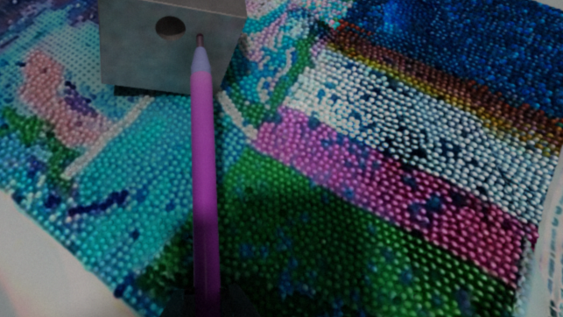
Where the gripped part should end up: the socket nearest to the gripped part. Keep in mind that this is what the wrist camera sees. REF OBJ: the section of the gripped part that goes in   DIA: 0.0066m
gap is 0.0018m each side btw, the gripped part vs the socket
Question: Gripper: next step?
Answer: Tilt the gripped part's back end 11 deg nearer to the camera, pivoting on its leading end. Shift the gripped part 10.0 mm to the left and 2.2 mm nearer to the camera. Then push it straight in.
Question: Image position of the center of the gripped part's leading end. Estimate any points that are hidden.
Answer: [199, 35]
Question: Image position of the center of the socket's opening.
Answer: [170, 28]
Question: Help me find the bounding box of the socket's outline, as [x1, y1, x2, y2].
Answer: [155, 16, 185, 40]
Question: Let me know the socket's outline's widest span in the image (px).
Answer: 30 px
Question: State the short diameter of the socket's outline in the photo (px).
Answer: 24 px
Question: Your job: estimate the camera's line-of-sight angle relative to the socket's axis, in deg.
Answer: 40 deg
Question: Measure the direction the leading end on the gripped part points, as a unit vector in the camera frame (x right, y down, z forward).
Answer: [-0.03, -0.95, 0.33]
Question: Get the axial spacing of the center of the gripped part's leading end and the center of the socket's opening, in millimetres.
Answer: 0.5 mm
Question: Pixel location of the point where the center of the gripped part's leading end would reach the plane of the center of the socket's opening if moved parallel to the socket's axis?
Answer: [199, 34]
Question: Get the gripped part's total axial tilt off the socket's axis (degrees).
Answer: 11 deg
